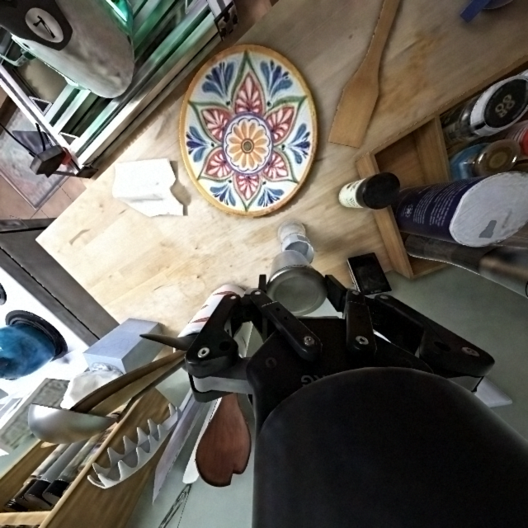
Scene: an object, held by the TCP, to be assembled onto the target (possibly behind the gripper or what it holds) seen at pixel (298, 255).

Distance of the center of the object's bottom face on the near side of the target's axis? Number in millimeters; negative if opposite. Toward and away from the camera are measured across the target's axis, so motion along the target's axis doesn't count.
-10
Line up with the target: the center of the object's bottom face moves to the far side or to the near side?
near side
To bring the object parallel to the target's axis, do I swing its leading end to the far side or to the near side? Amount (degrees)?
9° to the far side
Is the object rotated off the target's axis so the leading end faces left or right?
left
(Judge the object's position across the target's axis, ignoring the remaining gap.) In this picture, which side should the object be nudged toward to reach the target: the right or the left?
It should be nudged toward the right.
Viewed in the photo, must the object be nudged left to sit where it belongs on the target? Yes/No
No
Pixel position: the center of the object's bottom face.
(288, 265)
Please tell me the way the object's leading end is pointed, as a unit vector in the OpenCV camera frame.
[0.02, -0.48, 0.88]
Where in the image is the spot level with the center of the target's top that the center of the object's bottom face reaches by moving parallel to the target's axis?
(288, 264)
